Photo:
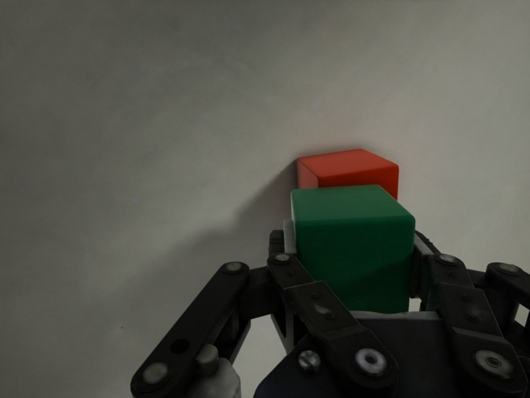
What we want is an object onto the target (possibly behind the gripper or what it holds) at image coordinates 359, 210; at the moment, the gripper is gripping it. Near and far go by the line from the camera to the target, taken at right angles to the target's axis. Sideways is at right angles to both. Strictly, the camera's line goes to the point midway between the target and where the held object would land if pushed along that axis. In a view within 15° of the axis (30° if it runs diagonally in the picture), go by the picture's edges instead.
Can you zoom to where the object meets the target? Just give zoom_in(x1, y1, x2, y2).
zoom_in(210, 150, 420, 360)
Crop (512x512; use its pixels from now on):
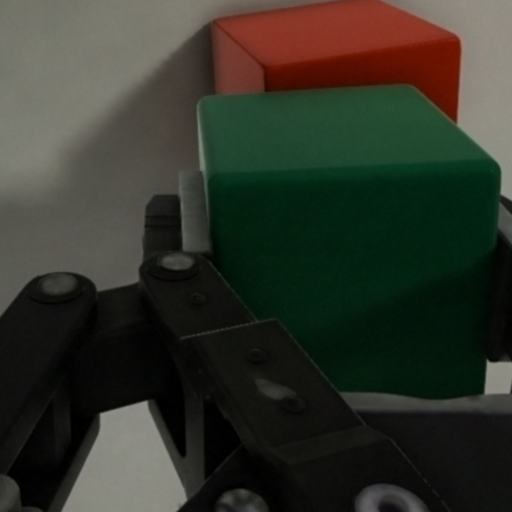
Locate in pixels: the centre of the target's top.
(364, 146)
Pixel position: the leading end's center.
(304, 189)
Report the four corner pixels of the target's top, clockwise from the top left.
(263, 66), (464, 36), (453, 217), (271, 249)
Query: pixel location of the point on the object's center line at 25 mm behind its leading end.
(324, 238)
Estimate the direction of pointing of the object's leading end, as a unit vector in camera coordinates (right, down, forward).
[0.05, -0.31, 0.95]
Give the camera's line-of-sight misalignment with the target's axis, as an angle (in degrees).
34 degrees
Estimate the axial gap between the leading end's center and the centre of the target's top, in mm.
6.0 mm
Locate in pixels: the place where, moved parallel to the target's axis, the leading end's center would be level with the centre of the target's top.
(295, 179)
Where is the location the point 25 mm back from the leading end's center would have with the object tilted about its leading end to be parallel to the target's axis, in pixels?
(347, 242)
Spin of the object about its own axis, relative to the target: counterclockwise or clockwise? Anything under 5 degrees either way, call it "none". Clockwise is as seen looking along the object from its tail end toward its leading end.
none
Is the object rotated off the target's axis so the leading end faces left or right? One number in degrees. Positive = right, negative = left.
6
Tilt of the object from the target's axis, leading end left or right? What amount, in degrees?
Right, 6 degrees
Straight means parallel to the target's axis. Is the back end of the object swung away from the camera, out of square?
No
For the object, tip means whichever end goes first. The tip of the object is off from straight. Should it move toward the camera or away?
toward
